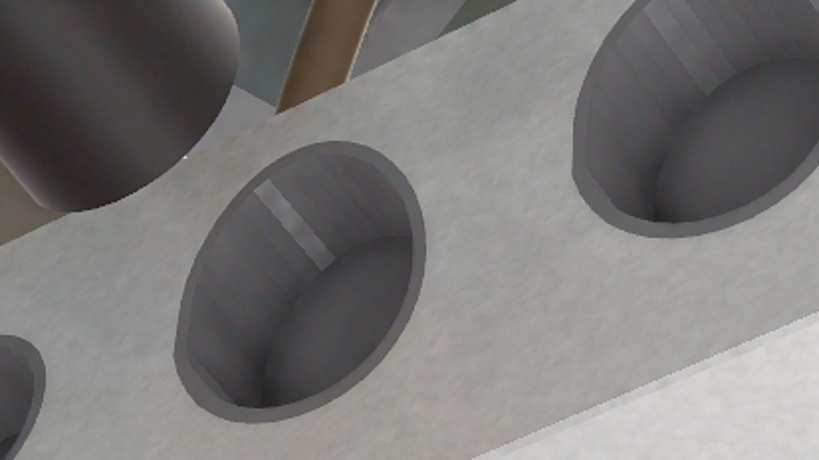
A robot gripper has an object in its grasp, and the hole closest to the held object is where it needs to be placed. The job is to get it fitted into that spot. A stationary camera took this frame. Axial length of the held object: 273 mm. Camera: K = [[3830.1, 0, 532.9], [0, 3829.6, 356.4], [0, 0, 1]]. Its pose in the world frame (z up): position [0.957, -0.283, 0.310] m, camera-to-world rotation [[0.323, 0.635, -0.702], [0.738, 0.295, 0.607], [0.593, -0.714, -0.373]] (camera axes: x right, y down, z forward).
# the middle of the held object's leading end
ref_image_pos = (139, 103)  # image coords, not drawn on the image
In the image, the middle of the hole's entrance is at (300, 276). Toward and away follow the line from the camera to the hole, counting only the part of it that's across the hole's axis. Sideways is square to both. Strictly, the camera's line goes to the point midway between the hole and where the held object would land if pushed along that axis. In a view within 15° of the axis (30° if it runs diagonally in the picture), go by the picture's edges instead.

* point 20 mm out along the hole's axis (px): (203, 161)
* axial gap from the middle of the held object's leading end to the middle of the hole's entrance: 26 mm
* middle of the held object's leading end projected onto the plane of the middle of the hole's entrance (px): (263, 248)
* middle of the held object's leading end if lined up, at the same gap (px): (175, 129)

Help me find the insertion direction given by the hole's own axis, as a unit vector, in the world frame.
[0.18, 0.92, -0.36]

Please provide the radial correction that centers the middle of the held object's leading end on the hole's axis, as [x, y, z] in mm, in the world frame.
[9.7, -0.5, 3.6]

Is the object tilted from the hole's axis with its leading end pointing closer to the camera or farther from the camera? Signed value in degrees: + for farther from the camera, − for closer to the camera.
-7

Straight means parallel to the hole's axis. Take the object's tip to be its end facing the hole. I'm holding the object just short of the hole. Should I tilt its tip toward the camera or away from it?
Away from the camera.

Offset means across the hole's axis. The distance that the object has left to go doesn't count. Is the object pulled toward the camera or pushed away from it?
pushed
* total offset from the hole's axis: 10 mm
